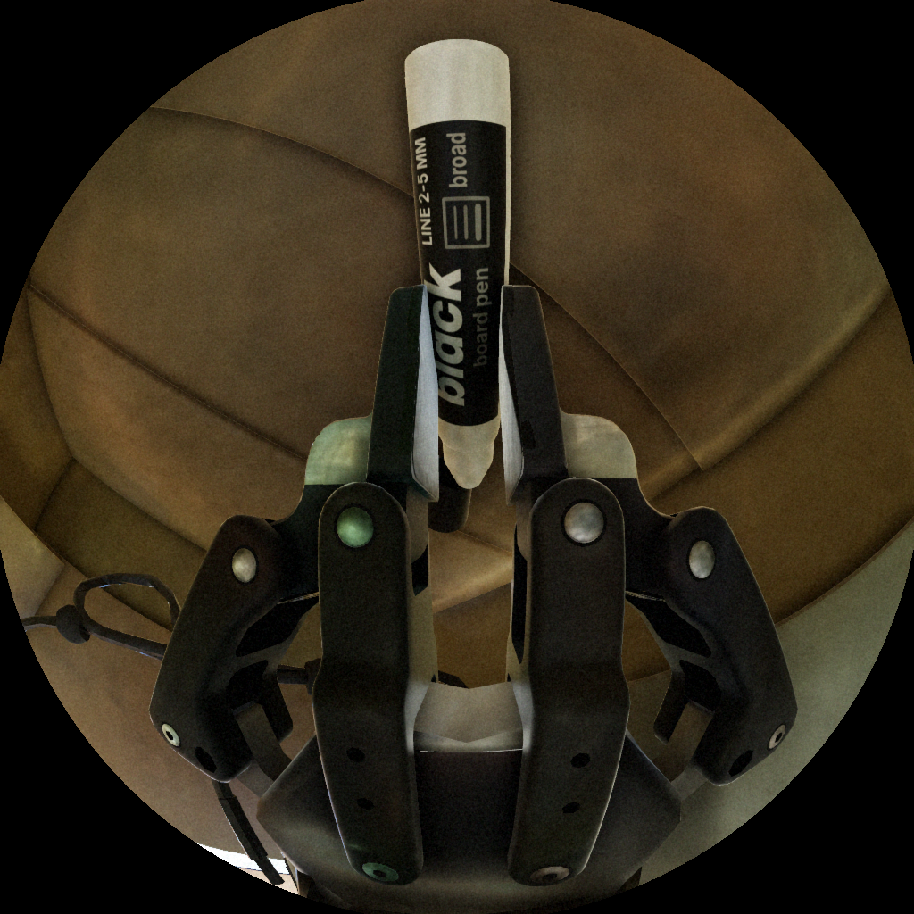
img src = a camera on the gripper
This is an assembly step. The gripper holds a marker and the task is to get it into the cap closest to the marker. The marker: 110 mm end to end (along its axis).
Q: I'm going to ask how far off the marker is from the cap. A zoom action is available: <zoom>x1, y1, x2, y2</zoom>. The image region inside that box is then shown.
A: <zoom>340, 310, 590, 560</zoom>
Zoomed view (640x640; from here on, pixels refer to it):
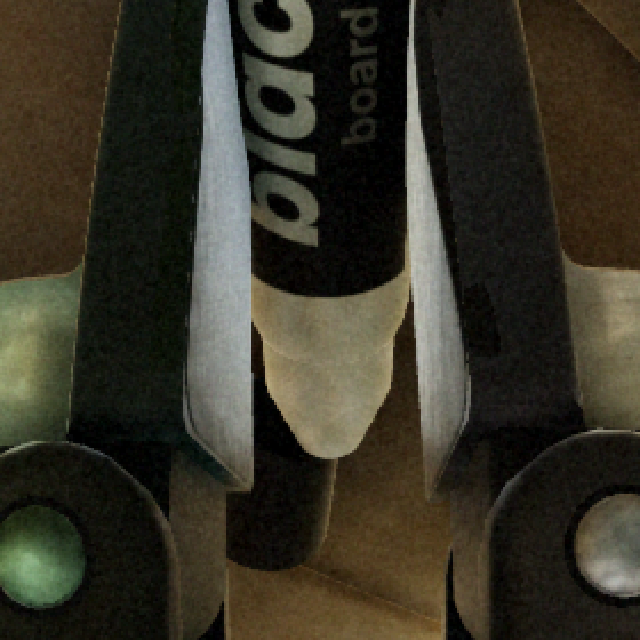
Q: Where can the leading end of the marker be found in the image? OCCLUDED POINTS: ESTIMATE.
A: (329, 433)
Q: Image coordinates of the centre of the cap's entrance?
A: (285, 415)
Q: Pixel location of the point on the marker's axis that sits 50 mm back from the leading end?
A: (322, 42)
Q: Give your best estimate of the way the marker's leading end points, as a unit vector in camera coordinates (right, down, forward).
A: [0.03, 0.71, 0.70]
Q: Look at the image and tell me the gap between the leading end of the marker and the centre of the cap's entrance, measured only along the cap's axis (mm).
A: 4.3 mm
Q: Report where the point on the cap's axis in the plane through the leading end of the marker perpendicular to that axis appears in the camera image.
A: (289, 392)
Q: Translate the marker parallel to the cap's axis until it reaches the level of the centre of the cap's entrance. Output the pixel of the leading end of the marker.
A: (323, 456)
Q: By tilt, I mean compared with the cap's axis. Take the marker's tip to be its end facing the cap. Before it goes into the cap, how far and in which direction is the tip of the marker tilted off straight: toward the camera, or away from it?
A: 3° away from the camera
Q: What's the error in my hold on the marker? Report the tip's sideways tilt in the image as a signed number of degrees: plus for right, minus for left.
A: 10°
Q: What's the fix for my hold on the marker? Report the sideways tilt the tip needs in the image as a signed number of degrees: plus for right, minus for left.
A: -10°
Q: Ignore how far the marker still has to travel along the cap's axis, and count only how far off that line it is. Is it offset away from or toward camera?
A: Toward
